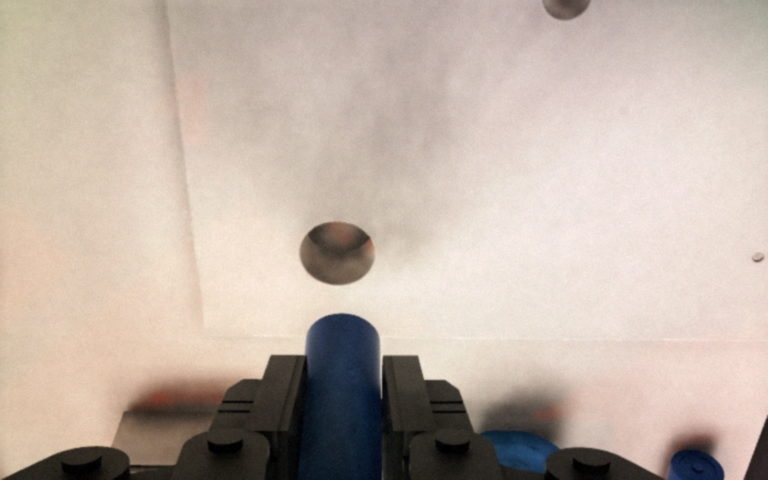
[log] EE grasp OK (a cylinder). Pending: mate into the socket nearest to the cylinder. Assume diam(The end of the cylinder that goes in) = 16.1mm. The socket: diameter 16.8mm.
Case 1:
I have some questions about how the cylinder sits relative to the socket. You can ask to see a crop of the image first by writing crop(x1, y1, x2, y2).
crop(120, 80, 520, 480)
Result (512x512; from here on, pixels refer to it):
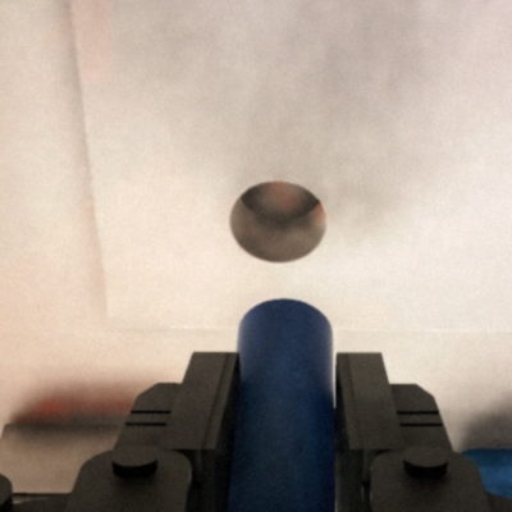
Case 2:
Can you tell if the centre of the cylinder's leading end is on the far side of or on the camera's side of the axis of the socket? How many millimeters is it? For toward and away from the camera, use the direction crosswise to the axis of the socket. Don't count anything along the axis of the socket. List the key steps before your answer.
Leading end at (285, 333), socket at (278, 222)
Gap along the axis ≈ 17.2 mm
Pushed straight in, it lands at (288, 272)
Its miss has a component of 49.3 px away from the camera
Scale that way ≈ 4.63 px/mm
Offset = 49.3 / 4.63 = 10.6 mm
=> 10.6 mm to the far side
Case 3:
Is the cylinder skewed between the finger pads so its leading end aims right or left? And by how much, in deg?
1° right
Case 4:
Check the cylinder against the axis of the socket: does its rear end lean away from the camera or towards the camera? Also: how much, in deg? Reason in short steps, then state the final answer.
Leading end at (285, 333)
30 mm back along its center line: (279, 474)
If it were straight, that would be at (279, 466)
The difference has a component of 8.5 px away from the camera
At about 4.98 px/mm, that's 8.5 / 4.98 = 1.7 mm
Its rear end leans asin(1.7 / 30) = 3° that way, so its leading end points towards the camera
=> 3° away
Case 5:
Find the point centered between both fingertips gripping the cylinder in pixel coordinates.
(286, 431)
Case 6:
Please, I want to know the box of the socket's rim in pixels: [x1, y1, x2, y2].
[230, 181, 326, 262]
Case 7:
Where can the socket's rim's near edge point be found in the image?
(280, 181)
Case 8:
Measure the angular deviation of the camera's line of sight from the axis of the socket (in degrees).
33
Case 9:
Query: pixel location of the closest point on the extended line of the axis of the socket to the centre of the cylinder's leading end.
(274, 280)
